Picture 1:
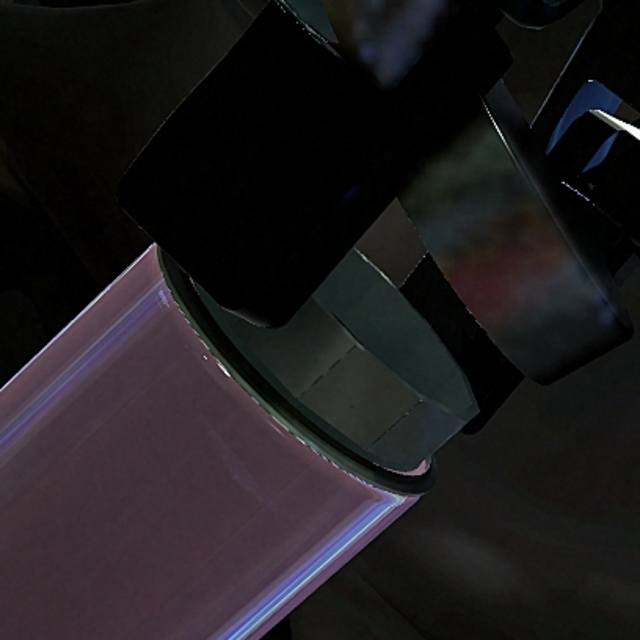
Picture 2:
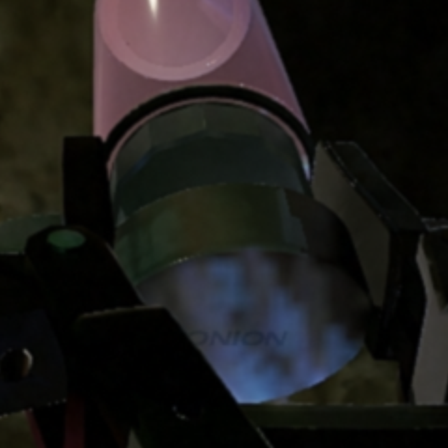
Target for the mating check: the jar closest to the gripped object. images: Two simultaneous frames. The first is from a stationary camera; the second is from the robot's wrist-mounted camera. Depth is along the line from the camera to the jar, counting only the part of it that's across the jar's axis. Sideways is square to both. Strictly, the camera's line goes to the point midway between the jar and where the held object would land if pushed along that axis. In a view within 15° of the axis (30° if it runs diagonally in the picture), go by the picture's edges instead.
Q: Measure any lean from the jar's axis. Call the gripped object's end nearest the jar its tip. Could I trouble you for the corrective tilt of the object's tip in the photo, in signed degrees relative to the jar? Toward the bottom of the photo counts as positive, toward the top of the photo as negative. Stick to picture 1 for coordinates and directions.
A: +11°
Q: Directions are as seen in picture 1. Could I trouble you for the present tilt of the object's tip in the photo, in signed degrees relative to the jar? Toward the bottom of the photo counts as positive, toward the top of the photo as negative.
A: -11°
